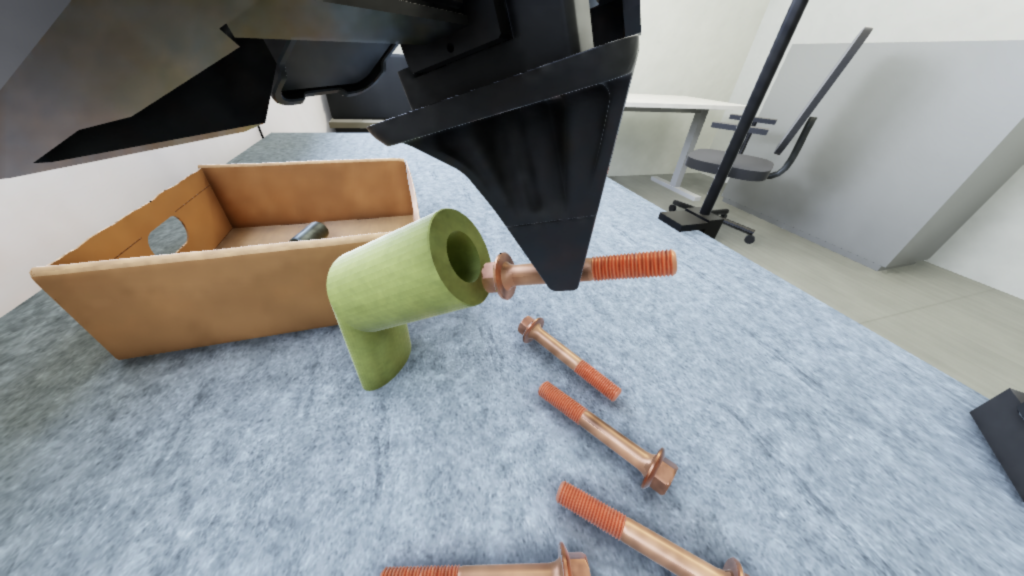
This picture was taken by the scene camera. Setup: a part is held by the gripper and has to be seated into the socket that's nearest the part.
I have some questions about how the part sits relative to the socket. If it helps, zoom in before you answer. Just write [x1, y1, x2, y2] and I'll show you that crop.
[380, 120, 690, 430]
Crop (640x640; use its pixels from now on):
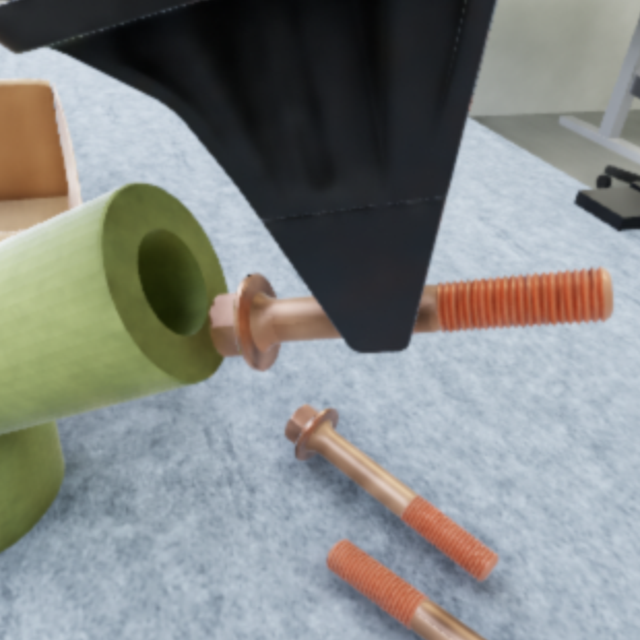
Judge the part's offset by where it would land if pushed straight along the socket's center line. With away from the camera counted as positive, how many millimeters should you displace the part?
-6.4 mm
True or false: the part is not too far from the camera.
False
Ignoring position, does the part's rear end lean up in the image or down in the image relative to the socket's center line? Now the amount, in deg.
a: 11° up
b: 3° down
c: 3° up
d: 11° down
d
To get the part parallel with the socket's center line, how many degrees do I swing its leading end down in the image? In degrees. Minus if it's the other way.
11
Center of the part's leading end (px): [223, 325]
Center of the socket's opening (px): [175, 281]
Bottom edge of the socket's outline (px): [192, 334]
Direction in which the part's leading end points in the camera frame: [-0.91, 0.06, 0.42]
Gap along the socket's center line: 4.1 mm
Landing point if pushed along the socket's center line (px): [208, 330]
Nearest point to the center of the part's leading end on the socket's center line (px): [190, 276]
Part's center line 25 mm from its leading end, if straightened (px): [328, 293]
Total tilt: 11°
